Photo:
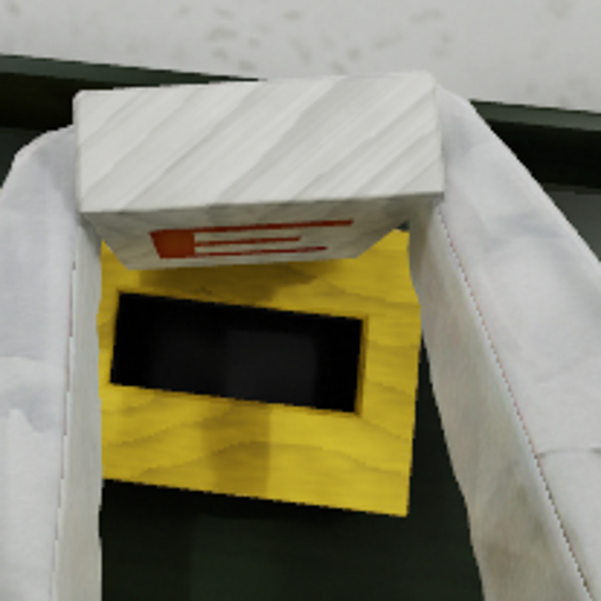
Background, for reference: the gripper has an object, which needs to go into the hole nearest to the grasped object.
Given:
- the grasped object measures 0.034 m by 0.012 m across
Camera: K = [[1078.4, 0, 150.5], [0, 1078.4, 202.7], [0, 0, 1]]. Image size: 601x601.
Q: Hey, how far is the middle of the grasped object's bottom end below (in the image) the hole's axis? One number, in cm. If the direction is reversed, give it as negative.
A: -1.8
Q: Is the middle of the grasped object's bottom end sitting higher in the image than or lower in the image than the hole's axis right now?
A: higher
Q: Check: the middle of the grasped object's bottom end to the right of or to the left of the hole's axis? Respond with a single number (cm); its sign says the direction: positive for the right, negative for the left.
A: 0.1
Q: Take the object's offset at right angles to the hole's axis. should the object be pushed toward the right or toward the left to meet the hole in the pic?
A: toward the left
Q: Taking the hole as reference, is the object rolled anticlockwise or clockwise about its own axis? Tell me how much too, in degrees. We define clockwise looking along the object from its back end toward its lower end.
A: anticlockwise, 9°
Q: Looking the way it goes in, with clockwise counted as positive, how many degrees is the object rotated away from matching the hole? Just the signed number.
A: -9
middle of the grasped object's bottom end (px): (239, 223)
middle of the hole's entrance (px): (235, 351)
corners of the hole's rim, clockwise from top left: (116, 287), (366, 315), (358, 416), (104, 386)
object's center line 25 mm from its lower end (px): (245, 195)
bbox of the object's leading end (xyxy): [119, 175, 361, 270]
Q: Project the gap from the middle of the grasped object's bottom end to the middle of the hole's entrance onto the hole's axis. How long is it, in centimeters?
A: Unclear from nearly end-on: about 0 to 1.1 cm. A look from the side would settle it.
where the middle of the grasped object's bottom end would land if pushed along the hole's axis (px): (238, 226)
